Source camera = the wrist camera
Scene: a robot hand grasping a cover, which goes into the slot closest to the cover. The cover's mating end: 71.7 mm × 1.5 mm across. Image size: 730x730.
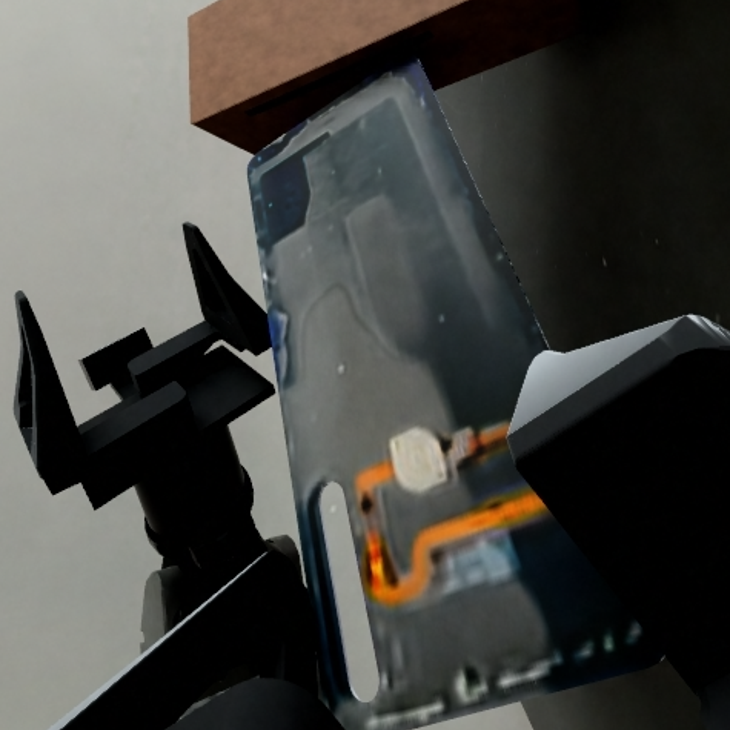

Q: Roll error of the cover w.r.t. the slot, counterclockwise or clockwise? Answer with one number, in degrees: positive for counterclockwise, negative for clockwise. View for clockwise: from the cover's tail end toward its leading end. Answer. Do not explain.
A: 1

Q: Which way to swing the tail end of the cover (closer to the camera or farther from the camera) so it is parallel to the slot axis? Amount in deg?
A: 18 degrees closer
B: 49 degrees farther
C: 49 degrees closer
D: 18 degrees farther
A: D

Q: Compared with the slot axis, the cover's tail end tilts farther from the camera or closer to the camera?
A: closer

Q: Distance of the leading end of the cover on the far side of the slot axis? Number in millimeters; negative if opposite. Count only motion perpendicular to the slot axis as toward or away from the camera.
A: 2.6

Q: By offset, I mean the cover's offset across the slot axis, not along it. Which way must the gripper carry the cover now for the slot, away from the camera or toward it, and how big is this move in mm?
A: Toward the camera, 2.6 mm.

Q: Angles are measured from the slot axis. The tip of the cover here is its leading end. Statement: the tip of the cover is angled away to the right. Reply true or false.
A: false

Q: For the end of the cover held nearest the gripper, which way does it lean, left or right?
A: right

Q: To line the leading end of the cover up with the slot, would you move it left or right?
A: right

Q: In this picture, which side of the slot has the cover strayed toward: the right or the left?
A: It has strayed toward the left.

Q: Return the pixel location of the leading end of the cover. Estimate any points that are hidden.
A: (324, 106)

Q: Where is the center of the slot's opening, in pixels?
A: (333, 77)

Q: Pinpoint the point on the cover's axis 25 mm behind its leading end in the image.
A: (340, 158)

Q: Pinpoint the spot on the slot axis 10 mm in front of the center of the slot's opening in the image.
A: (336, 102)

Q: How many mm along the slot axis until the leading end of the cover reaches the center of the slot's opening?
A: 9.7 mm

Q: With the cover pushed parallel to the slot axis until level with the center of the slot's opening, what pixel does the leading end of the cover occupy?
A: (321, 82)

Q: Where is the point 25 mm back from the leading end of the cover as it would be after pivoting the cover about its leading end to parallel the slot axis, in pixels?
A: (332, 173)

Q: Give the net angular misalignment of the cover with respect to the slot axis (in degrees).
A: 19
